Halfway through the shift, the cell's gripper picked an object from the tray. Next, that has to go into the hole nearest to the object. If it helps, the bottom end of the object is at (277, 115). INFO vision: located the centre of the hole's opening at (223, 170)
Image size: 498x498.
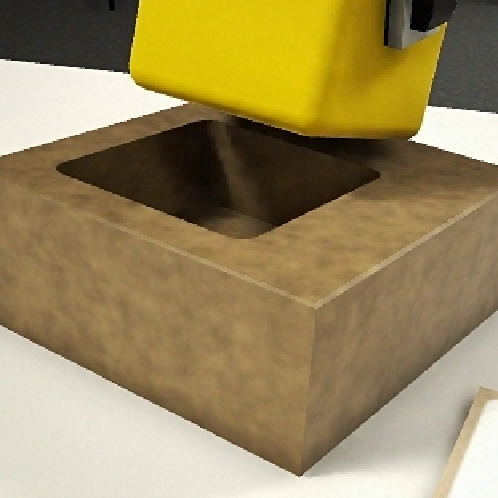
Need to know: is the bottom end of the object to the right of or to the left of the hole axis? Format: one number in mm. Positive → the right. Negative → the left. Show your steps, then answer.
Leading end at (277, 115), hole at (223, 170)
Gap along the axis ≈ 10.2 mm
Pushed straight in, it lands at (275, 147)
Its miss has a component of 50.0 px to the right
Scale that way ≈ 3.3 px/mm
Offset = 50.0 / 3.3 = 15.2 mm
So: 15.2
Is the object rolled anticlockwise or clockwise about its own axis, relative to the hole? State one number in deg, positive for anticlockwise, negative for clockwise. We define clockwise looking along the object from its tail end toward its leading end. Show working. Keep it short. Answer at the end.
Across its leading end, its midline runs from (195, 92) to (367, 141)
Matched to the hole, that would run from (196, 92) to (366, 141)
So it's rolled about 1° anticlockwise
So: 1
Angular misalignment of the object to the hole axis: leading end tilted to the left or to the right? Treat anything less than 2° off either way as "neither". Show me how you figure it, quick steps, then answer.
Leading end at (277, 115)
30 mm back along its center line: (297, 17)
If it were straight, that would be at (284, 18)
The difference has a component of 13.6 px to the right
At about 3.34 px/mm, that's 13.6 / 3.34 = 4.1 mm
Its tail end leans asin(4.1 / 30) = 8° that way, so its leading end points to the left
So: left
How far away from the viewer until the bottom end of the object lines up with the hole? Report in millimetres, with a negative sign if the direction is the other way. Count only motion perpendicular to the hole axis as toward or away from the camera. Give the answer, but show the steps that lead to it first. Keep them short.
Leading end at (277, 115), hole at (223, 170)
Gap along the axis ≈ 10.2 mm
Pushed straight in, it lands at (275, 147)
Its miss has a component of 27.1 px away from the viewer
Scale that way ≈ 1.12 px/mm
Offset = 27.1 / 1.12 = 24.2 mm
So: -24.2
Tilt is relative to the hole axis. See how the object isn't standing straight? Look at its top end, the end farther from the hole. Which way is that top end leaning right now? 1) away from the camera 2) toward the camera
1
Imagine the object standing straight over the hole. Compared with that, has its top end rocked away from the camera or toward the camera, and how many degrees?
Away from the camera, 12 degrees.
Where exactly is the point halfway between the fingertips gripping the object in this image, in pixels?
(303, 39)
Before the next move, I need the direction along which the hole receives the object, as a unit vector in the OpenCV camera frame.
[-0.09, 0.89, 0.46]
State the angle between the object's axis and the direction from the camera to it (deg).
85°
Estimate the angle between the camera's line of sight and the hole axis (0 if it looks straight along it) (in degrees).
69°
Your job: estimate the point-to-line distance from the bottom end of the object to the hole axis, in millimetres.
28.5 mm
